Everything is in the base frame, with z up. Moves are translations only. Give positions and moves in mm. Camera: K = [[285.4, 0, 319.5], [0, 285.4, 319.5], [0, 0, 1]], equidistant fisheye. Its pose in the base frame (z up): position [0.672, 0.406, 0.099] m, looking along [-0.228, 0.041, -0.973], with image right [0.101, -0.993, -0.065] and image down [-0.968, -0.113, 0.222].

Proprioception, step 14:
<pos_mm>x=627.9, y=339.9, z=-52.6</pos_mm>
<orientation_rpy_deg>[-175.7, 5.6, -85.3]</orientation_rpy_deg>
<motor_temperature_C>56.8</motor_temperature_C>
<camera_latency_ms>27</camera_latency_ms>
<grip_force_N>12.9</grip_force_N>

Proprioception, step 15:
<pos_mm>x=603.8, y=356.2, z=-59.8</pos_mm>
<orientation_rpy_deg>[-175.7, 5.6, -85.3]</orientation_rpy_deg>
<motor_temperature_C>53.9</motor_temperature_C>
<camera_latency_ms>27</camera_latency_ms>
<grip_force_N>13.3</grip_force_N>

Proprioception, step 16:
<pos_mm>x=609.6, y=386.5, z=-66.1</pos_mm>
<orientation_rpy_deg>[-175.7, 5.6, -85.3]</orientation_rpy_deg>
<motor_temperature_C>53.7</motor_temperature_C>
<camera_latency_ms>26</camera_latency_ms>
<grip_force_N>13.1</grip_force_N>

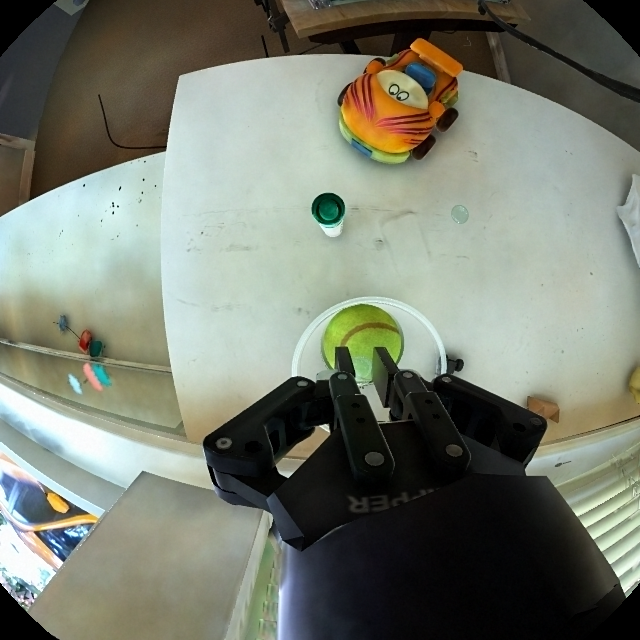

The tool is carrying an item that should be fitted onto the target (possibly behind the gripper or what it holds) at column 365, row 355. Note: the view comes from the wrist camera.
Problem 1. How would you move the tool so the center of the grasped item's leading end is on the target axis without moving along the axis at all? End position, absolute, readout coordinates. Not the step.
x=609.2, y=379.1, z=-66.1
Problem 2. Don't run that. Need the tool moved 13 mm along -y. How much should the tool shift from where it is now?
x=0.0, y=-13.0, z=0.0
